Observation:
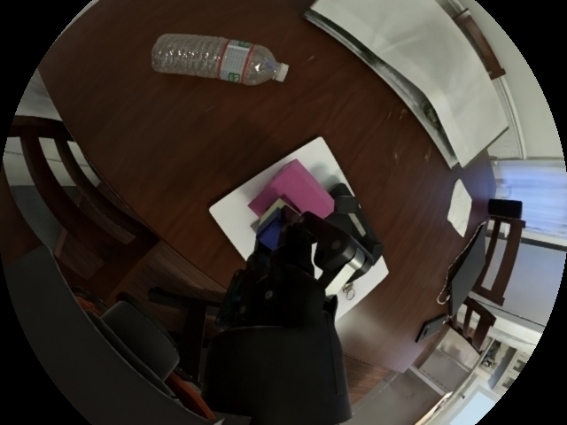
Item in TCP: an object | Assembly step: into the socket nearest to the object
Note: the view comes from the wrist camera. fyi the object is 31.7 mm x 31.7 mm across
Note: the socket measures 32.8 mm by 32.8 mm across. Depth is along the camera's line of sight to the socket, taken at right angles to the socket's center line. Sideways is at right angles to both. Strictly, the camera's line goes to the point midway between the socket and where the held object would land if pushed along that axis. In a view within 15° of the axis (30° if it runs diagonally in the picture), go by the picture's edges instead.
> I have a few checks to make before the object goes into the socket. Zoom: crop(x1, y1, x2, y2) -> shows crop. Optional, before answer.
crop(230, 170, 330, 270)
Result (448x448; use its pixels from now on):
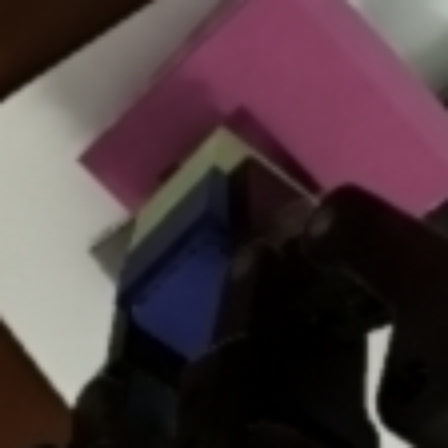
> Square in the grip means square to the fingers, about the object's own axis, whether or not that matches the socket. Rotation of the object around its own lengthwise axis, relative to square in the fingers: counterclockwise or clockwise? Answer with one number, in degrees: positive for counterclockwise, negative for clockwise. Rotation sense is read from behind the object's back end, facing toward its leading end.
3
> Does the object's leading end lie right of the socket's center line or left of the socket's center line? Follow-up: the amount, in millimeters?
left, 0.3 mm
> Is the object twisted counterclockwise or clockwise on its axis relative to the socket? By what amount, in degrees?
counterclockwise, 4 deg
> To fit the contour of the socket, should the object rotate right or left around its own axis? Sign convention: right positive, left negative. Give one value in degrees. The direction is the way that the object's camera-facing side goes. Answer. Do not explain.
4
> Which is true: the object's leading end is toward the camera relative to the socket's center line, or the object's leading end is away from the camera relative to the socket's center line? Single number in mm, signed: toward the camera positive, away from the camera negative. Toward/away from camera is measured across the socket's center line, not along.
-0.4
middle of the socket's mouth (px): [242, 187]
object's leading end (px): [230, 206]
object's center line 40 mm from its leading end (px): [217, 304]
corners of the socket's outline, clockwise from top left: [156, 177], [242, 103], [332, 198], [242, 263]
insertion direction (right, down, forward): [0.26, -0.45, 0.85]
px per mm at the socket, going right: 3.9
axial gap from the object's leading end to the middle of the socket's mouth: 10.2 mm
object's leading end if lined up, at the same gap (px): [231, 206]
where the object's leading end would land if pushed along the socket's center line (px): [240, 188]
